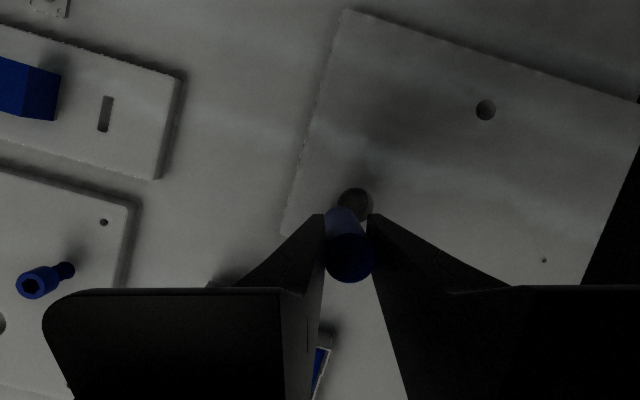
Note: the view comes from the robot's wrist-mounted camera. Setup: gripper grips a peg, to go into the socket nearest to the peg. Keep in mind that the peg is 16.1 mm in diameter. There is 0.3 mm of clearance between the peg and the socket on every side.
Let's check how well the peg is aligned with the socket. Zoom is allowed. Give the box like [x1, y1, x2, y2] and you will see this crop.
[300, 190, 410, 300]
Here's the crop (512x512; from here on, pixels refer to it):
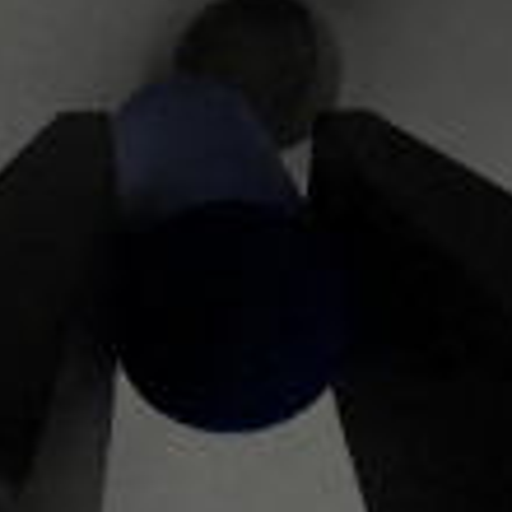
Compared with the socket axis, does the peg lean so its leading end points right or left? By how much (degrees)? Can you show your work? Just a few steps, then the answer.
Leading end at (184, 154)
30 mm back along its center line: (209, 239)
If it were straight, that would be at (214, 236)
The difference has a component of 5.8 px left
At about 12.71 px/mm, that's 5.8 / 12.71 = 0.5 mm
Its tail end leans asin(0.5 / 30) = 1° that way, so its leading end points right
=> Right, 1°
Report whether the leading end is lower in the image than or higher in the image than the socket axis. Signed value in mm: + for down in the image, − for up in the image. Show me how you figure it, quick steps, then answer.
Leading end at (184, 154), socket at (259, 72)
Gap along the axis ≈ 3.3 mm
Pushed straight in, it lands at (181, 147)
Its miss has a component of 74.5 px down in the image
Scale that way ≈ 9.73 px/mm
Offset = 74.5 / 9.73 = 7.7 mm
=> 7.7
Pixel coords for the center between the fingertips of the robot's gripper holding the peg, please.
(193, 175)
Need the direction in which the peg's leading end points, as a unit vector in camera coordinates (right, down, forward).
[0.00, -0.15, 0.99]
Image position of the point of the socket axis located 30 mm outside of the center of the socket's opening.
(308, 132)
